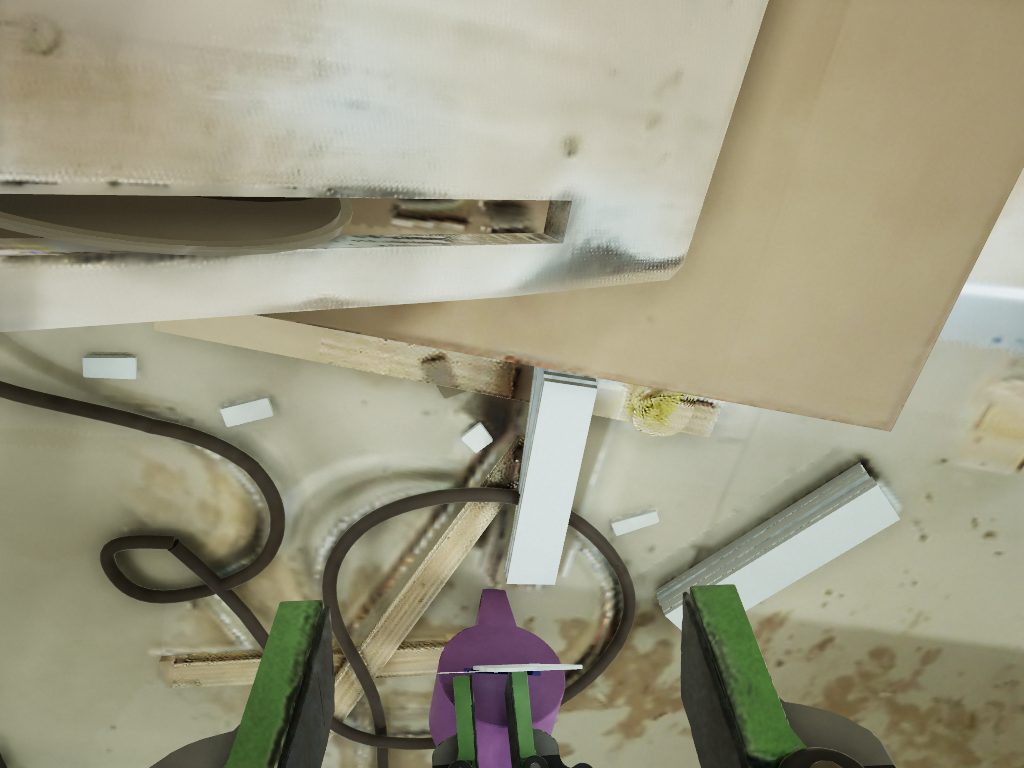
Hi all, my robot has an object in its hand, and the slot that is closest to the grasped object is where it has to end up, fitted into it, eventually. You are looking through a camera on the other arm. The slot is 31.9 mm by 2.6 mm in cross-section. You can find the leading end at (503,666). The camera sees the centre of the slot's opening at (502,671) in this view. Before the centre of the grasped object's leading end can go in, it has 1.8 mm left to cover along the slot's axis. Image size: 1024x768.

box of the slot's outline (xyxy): [471, 668, 533, 675]
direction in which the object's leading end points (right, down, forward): [-0.10, 0.29, 0.95]
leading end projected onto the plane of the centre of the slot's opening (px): (502,669)
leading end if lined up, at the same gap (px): (503,669)
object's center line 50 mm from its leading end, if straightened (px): (520,597)

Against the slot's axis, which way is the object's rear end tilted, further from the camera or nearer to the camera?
nearer

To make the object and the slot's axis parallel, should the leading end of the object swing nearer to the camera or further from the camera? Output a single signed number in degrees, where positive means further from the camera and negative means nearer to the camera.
-39.6

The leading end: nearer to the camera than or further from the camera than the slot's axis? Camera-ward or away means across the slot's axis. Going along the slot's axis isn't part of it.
further

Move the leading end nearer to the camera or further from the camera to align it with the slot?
nearer
